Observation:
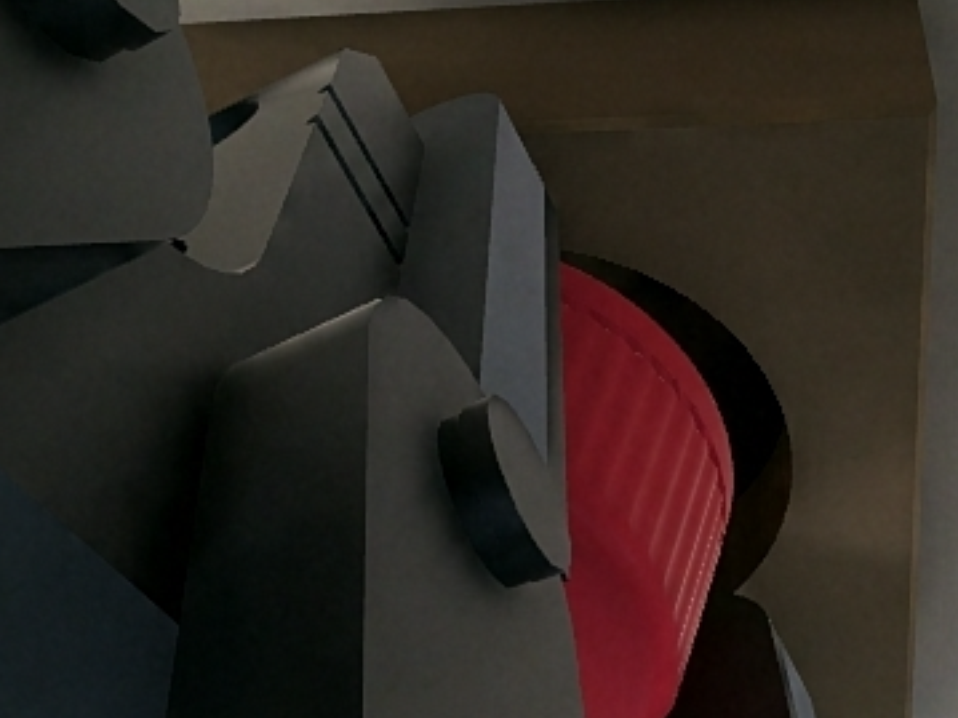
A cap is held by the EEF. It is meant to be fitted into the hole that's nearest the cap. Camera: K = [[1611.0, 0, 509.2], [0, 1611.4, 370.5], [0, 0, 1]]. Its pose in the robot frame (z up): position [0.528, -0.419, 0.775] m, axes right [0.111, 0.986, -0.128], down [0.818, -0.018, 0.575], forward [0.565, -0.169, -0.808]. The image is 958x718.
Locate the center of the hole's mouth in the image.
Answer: (531, 467)

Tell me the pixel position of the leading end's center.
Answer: (486, 449)

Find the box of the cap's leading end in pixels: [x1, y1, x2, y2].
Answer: [254, 234, 733, 631]

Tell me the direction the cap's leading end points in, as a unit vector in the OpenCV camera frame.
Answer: [0.26, -0.57, 0.78]

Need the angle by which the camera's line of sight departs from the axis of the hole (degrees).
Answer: 39°

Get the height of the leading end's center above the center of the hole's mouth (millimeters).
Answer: 4.5 mm

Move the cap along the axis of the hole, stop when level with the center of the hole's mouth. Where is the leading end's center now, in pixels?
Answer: (496, 404)

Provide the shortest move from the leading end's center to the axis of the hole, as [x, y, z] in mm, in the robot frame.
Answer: [5.0, 1.6, 0.0]

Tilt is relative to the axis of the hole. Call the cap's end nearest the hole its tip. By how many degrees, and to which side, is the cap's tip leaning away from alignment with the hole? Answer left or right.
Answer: 8 degrees, right

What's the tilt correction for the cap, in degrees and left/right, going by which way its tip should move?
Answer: 8° left

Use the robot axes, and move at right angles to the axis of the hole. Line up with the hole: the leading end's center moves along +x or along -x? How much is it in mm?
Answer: +x, 5.0 mm

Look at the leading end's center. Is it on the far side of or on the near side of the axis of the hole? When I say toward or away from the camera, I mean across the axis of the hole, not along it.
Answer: Near side

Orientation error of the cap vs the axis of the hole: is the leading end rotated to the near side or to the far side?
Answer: Near side

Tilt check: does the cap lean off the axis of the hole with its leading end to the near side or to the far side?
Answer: Near side

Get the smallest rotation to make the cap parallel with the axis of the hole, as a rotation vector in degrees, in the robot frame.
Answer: [-8, 0, 0]

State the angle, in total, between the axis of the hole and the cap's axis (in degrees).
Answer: 8°

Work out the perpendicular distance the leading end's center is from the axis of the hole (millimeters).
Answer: 5.2 mm
